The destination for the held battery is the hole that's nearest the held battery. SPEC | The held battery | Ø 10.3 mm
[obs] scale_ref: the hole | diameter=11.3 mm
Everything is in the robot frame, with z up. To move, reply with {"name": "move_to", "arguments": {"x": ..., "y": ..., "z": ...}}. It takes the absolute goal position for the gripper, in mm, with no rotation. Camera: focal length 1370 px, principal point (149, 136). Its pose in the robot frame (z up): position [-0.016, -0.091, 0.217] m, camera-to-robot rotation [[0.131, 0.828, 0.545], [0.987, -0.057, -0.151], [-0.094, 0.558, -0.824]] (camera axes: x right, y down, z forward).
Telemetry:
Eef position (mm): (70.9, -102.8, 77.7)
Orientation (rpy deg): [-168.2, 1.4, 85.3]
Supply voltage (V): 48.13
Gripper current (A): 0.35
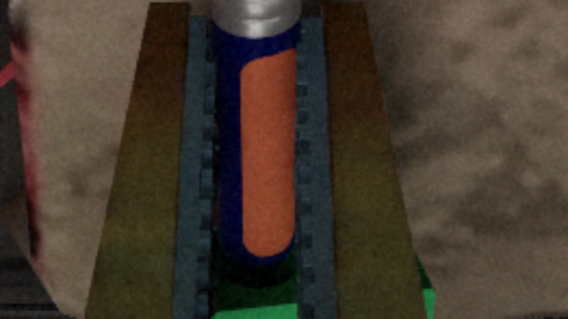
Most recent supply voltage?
48.13 V
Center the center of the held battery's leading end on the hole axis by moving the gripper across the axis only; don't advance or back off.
{"name": "move_to", "arguments": {"x": 70.9, "y": -102.9, "z": 79.7}}
